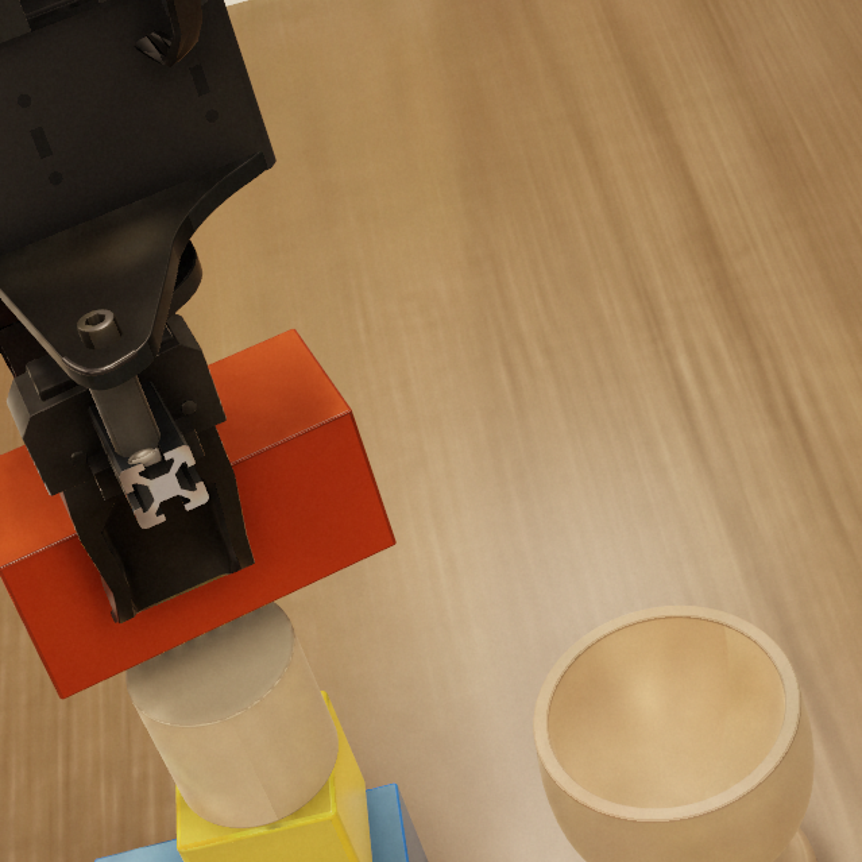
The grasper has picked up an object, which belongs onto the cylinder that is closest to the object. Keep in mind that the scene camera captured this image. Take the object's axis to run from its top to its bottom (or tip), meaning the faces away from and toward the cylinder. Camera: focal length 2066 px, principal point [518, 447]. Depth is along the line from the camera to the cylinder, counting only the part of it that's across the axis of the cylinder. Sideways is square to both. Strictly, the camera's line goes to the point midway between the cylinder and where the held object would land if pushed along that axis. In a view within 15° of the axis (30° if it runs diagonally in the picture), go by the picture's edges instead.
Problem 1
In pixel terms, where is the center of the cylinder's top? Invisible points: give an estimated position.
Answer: [209, 655]

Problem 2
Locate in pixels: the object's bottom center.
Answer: [206, 572]

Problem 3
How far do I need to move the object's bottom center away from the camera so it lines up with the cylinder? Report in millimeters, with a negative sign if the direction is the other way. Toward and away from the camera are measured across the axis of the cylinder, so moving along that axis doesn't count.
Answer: -9.2

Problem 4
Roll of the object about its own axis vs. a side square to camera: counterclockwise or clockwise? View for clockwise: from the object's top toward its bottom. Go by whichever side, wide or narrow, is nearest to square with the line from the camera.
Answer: Counterclockwise

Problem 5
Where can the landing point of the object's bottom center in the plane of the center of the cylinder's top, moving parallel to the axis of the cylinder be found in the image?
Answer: [222, 606]

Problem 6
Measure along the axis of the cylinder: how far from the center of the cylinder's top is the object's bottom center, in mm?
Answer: 9.0 mm

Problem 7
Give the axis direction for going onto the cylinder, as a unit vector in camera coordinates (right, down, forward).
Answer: [0.20, 0.70, 0.69]

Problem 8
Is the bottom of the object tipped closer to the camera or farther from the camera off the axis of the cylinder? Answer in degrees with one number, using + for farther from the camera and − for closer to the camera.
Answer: -5.3
